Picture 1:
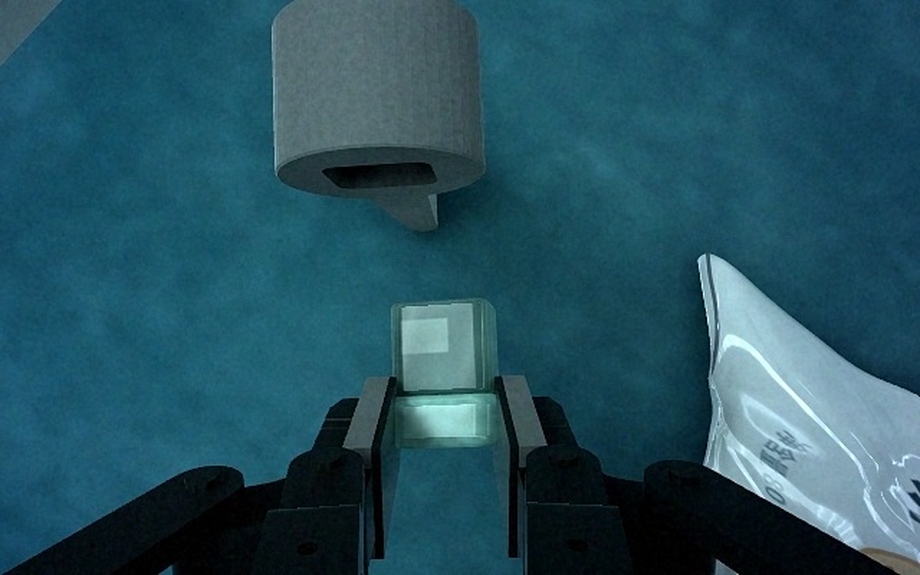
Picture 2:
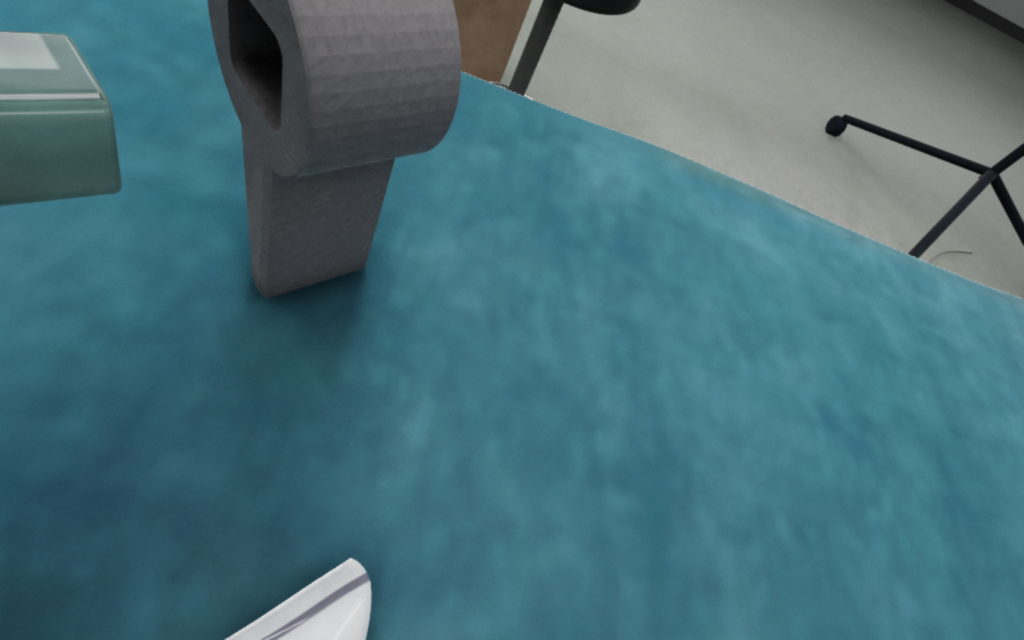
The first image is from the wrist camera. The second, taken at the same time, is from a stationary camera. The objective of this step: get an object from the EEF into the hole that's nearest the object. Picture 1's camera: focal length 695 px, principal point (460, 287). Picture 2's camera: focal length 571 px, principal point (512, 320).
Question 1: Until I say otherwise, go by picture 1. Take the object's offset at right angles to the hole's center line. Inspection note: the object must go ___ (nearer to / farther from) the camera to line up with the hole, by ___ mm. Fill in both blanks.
Farther from, 3 mm
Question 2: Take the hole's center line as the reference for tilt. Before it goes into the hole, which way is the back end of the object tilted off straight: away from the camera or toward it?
The back end is tilted 6° toward the camera.
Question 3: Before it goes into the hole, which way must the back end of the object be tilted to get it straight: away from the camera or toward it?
The back end must be tilted 6° away from the camera.
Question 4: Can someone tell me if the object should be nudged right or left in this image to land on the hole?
It should be nudged left.
